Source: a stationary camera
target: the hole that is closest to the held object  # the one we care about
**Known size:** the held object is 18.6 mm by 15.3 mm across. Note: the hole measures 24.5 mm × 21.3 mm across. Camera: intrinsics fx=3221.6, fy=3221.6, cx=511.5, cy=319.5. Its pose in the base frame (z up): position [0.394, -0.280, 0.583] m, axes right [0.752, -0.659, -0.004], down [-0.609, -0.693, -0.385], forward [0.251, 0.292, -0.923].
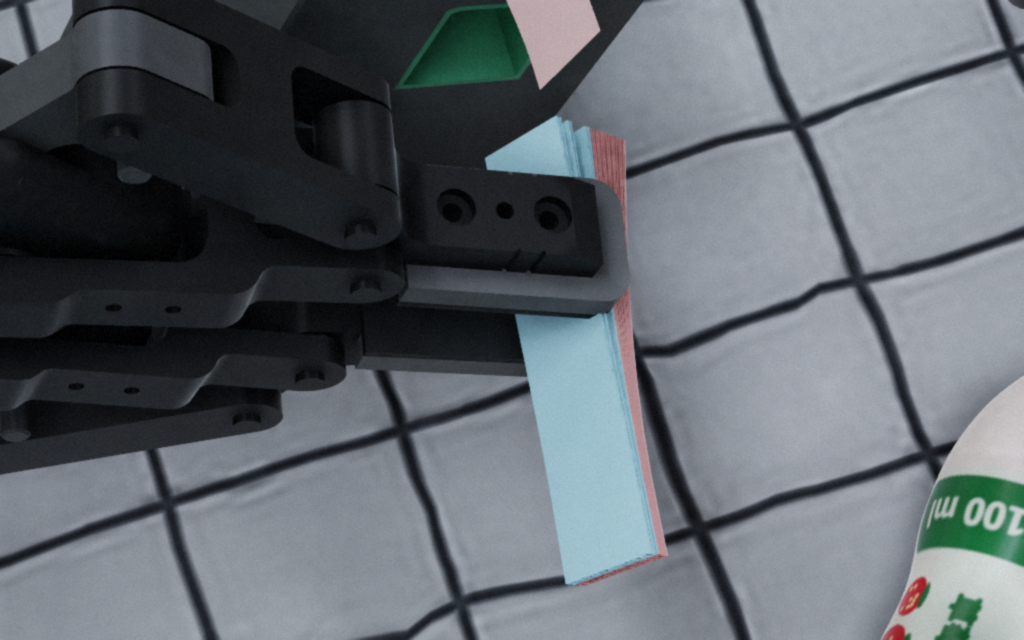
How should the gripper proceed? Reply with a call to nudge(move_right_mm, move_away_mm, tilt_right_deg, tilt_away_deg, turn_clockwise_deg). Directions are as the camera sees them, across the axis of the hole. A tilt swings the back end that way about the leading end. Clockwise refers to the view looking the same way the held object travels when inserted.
nudge(-6.1, -3.8, 9, 3, -20)
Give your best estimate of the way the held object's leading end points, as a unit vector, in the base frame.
[0.57, 0.82, -0.03]
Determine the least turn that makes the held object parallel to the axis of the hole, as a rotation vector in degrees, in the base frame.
[1, -1, 9]
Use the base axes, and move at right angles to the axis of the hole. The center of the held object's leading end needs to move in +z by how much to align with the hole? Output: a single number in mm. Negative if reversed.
3
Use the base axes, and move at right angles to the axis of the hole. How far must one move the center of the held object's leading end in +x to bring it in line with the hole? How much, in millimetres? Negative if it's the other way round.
-6
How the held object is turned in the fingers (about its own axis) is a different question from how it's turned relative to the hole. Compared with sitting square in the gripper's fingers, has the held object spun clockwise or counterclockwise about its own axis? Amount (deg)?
clockwise, 24.7 degrees
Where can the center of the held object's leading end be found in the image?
(554, 146)
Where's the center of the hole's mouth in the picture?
(484, 45)
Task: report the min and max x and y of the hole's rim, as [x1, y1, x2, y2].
[402, 4, 568, 85]
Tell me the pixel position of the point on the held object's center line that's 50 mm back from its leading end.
(592, 422)
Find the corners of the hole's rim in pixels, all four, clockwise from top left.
(454, 8), (568, 4), (513, 80), (402, 85)
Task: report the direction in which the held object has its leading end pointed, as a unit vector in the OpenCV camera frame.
[-0.11, -0.91, 0.41]
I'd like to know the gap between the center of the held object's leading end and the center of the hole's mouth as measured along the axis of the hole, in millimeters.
20 mm
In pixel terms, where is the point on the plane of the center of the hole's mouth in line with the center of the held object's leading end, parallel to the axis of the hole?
(522, 44)
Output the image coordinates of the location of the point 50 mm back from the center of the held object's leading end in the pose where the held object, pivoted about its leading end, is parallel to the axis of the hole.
(639, 416)
